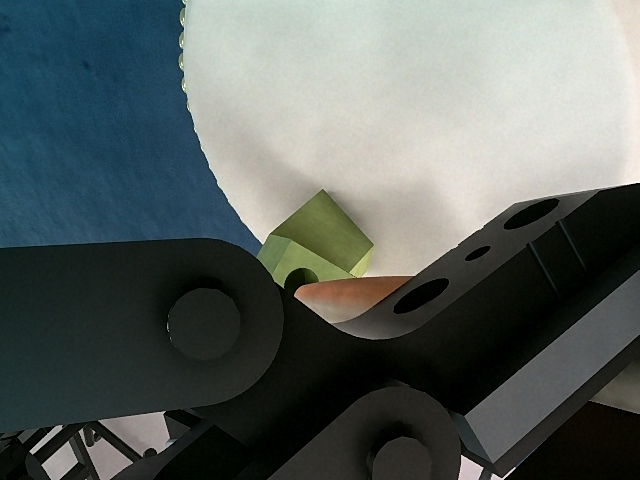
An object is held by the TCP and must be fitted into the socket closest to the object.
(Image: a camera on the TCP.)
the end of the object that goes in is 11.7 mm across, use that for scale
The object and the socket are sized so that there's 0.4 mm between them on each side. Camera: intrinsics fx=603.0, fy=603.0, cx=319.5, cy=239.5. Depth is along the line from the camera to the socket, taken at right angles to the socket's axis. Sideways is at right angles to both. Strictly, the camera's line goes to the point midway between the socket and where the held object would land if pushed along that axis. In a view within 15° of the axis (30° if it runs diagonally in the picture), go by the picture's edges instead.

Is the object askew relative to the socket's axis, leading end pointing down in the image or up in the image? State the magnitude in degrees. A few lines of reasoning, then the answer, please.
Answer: Leading end at (305, 299)
30 mm back along its center line: (339, 303)
If it were straight, that would be at (337, 316)
The difference has a component of 12.3 px up in the image
At about 3.69 px/mm, that's 12.3 / 3.69 = 3.3 mm
Its rear end leans asin(3.3 / 30) = 6° that way, so its leading end points down in the image
So: Down, 6°
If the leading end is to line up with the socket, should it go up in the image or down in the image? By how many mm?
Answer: Up, 3.2 mm
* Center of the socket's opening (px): (301, 286)
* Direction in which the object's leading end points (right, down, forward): [-0.33, 0.05, 0.94]
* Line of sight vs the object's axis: 18°
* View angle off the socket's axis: 18°
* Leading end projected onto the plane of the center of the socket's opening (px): (295, 293)
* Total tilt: 7°
